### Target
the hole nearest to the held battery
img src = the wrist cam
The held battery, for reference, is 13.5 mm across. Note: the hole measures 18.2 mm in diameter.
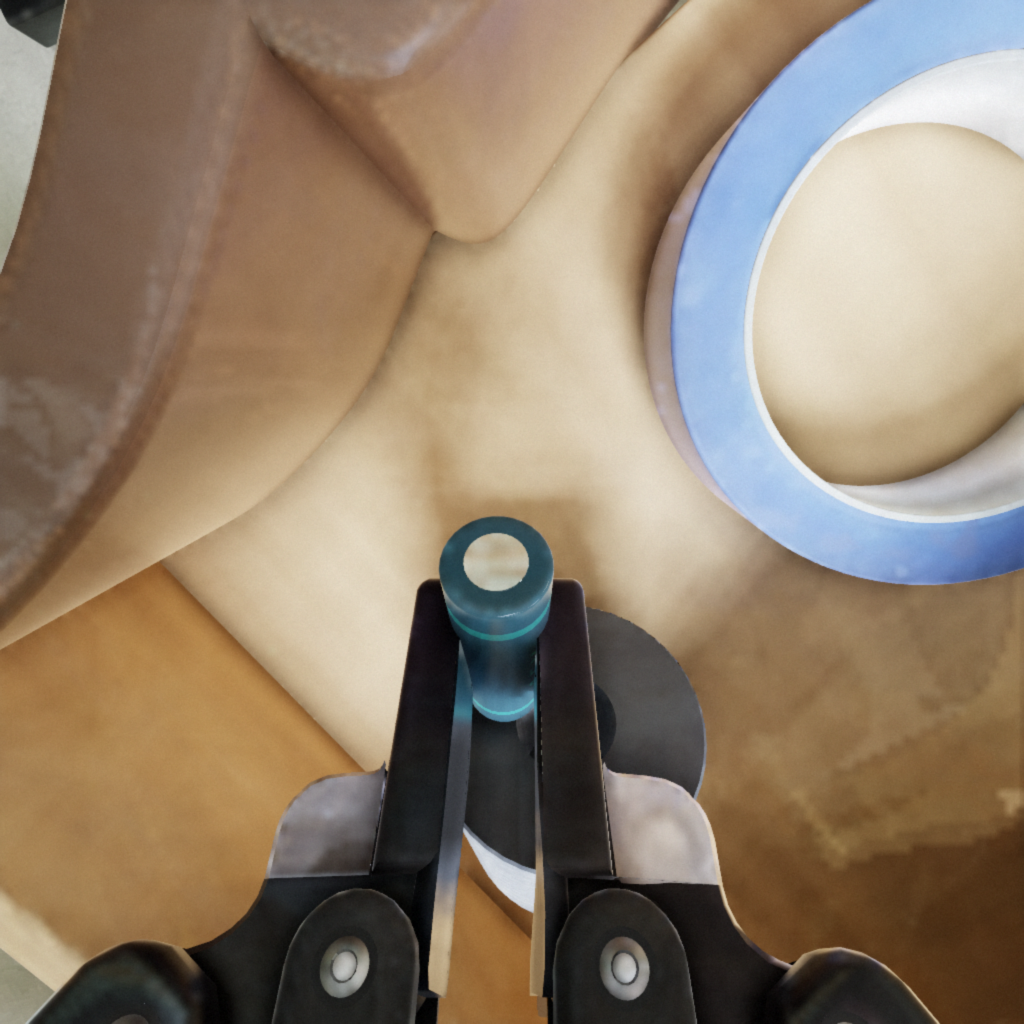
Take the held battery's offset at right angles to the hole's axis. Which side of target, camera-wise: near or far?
Far.
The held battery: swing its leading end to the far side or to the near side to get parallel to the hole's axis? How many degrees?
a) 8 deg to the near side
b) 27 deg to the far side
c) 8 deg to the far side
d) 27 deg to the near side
a
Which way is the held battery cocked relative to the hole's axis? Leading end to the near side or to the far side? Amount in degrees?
8 deg to the far side
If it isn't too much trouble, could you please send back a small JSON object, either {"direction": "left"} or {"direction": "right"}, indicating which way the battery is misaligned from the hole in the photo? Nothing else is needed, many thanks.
{"direction": "left"}
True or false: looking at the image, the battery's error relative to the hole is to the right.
False
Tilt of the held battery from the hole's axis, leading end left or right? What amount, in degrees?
3 deg left
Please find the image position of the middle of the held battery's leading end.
(504, 686)
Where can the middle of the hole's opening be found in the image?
(565, 720)
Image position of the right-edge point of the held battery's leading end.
(539, 683)
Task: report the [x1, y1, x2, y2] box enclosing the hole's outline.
[516, 673, 616, 772]
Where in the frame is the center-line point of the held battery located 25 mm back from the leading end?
(501, 639)
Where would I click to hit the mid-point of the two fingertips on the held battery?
(501, 613)
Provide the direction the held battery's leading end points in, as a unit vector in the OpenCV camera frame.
[0.01, 0.54, 0.84]
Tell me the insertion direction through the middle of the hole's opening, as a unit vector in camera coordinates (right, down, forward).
[0.07, 0.65, 0.75]
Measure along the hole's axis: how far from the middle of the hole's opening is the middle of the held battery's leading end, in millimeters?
1.5 mm
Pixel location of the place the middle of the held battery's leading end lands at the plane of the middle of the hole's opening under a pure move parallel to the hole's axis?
(505, 690)
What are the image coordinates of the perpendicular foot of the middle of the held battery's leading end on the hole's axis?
(565, 717)
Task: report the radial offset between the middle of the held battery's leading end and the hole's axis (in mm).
12.7
